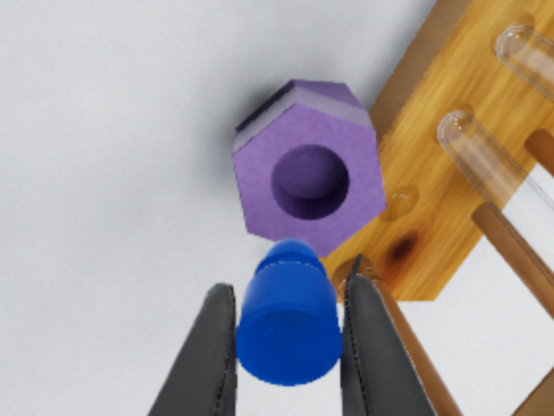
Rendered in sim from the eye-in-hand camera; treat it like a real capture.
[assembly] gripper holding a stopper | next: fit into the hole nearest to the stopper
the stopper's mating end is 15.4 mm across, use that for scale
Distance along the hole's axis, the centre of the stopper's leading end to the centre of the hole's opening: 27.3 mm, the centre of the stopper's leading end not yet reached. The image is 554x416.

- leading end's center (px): [291, 255]
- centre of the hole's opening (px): [310, 182]
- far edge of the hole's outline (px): [310, 220]
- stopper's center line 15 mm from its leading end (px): [289, 320]
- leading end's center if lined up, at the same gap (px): [313, 240]
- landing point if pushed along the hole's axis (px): [292, 194]
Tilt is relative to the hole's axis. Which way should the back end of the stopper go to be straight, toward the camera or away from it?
Toward the camera, by 12°.
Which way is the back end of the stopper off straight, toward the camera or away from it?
Away from the camera, by 12°.
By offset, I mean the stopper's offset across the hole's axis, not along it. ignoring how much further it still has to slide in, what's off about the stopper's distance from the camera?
it's too far
